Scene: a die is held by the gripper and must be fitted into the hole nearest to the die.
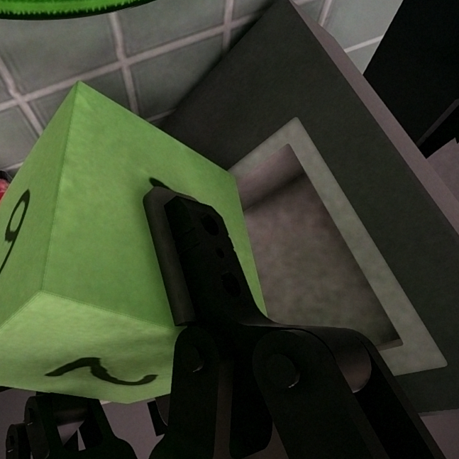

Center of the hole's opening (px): [250, 273]
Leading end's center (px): [183, 291]
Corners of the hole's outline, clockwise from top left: [165, 233], [289, 142], [405, 346], [216, 387]
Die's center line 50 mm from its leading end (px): [71, 250]
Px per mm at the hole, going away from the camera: 2.2
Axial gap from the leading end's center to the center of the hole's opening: 0.0204 m
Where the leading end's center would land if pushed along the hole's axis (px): [215, 288]
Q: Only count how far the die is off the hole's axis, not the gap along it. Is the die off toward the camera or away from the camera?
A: away from the camera
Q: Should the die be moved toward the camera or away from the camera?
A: toward the camera
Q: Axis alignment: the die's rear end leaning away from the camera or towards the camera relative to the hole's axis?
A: Away
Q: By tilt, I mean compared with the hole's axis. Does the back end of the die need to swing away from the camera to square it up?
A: No
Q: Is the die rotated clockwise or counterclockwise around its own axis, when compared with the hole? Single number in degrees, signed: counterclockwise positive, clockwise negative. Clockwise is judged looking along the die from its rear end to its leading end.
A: +1
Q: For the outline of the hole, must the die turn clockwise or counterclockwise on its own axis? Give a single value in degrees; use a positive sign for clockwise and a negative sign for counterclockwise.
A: +1
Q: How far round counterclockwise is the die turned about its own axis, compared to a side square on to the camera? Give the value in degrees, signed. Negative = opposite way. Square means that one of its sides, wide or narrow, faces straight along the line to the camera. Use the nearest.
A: +35
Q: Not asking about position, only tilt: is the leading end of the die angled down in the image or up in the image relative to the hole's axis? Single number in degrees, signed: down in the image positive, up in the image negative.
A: +19
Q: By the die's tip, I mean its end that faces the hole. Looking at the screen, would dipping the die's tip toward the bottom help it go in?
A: No
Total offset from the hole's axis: 0.0188 m
